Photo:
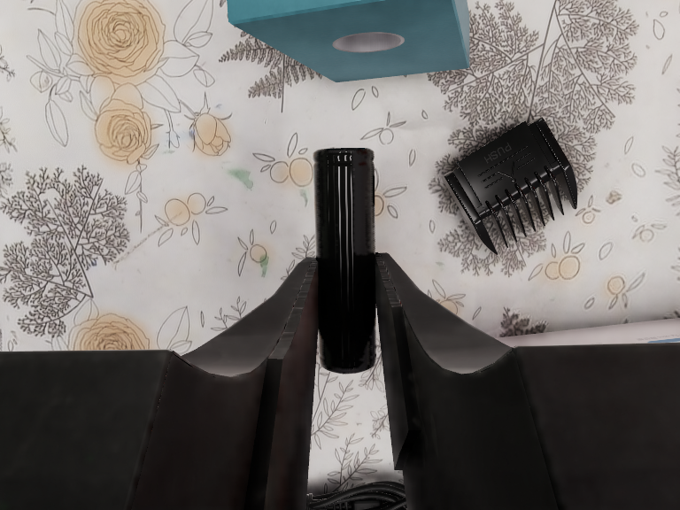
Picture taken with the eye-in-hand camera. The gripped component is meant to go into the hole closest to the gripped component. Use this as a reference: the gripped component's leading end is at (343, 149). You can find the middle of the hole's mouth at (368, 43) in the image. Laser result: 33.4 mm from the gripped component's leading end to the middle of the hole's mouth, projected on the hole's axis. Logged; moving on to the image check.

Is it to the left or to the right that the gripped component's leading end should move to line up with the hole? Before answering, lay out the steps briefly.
Leading end at (343, 149), hole at (368, 43)
Gap along the axis ≈ 33.4 mm
Pushed straight in, it lands at (338, 29)
Its miss has a component of 29.3 px to the left
Scale that way ≈ 3.33 px/mm
Offset = 29.3 / 3.33 = 8.8 mm
Answer: right
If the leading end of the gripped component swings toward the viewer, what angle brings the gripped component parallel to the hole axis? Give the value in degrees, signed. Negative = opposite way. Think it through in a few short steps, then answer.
If it were straight, the gripped component would be seen about 87° from end-on
It's seen about 87° from end-on
Its rear end leans 87 - 87 = 0°
Answer: 0
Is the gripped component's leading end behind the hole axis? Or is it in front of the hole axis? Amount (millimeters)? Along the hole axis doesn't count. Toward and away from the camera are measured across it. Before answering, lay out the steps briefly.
Leading end at (343, 149), hole at (368, 43)
Gap along the axis ≈ 33.4 mm
Pushed straight in, it lands at (338, 29)
Its miss has a component of 14.8 px toward the viewer
Scale that way ≈ 0.96 px/mm
Offset = 14.8 / 0.96 = 15.4 mm
Answer: 15.4 mm in front
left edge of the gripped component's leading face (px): (312, 150)
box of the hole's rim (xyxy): [336, 33, 400, 51]
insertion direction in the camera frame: [-0.04, -0.99, -0.16]
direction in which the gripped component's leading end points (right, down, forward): [-0.02, -0.99, -0.16]
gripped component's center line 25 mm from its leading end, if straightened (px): (346, 233)
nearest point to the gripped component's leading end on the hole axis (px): (371, 150)
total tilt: 1°
